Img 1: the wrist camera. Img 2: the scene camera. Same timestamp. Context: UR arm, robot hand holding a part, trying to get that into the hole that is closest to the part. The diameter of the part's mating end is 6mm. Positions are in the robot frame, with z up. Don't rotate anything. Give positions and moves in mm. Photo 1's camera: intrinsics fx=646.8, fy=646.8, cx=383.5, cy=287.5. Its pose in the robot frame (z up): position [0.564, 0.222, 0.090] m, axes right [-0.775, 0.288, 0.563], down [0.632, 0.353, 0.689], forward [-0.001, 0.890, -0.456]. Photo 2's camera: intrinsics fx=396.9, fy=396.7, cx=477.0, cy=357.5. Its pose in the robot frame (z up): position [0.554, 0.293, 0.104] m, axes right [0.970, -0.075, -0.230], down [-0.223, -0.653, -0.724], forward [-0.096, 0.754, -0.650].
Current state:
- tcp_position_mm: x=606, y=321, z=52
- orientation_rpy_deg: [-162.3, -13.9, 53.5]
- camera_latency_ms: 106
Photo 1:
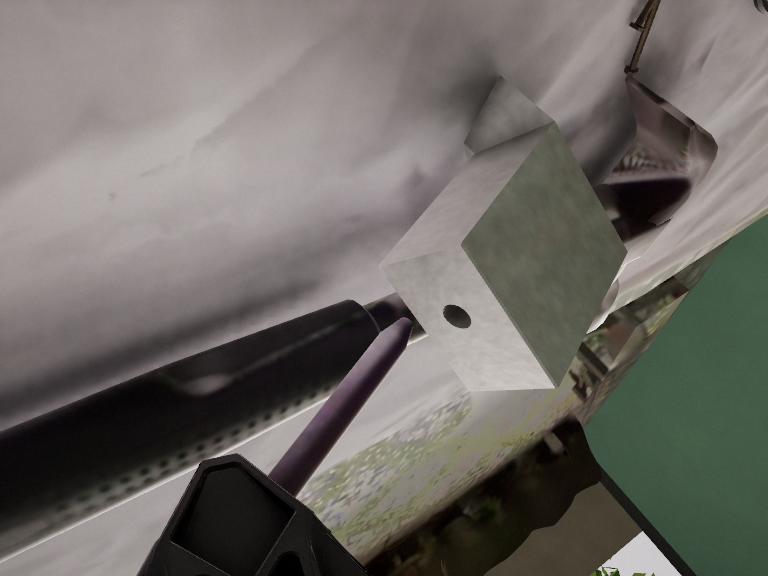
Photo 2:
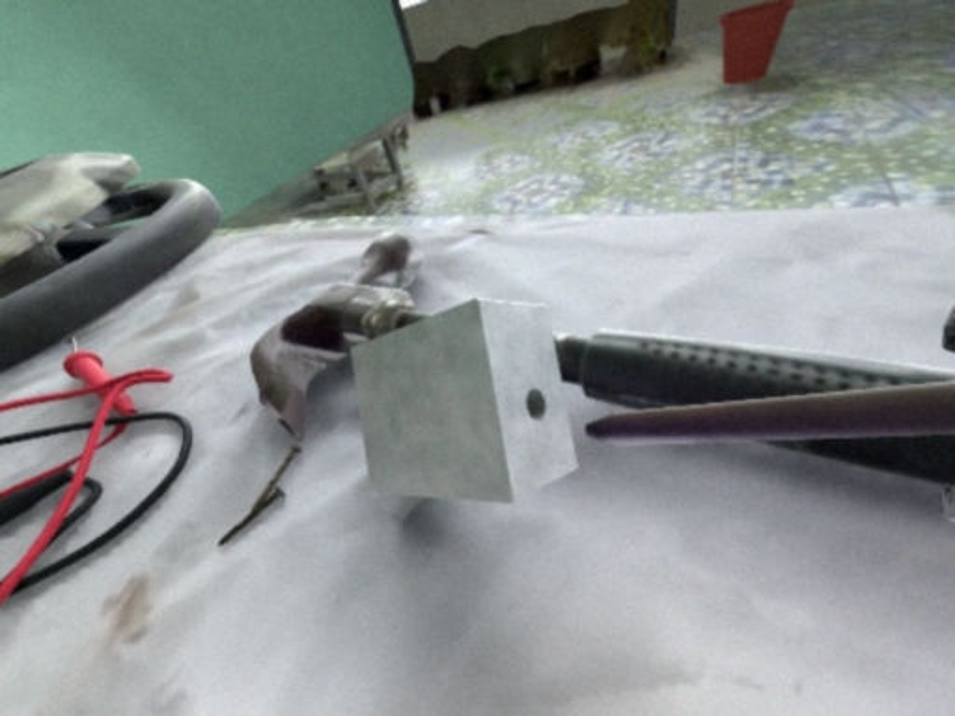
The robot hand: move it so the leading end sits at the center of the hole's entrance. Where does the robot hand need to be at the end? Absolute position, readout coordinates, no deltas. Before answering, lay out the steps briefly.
Now at x=606, y=321, z=52
Move by x=-9, y=7, z=3
x: 606 - 9 = 597
y: 321 + 7 = 328
z: 52 + 3 = 55
Answer: x=597, y=328, z=55
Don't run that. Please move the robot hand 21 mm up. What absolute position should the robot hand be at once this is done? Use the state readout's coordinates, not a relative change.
x=606, y=321, z=73
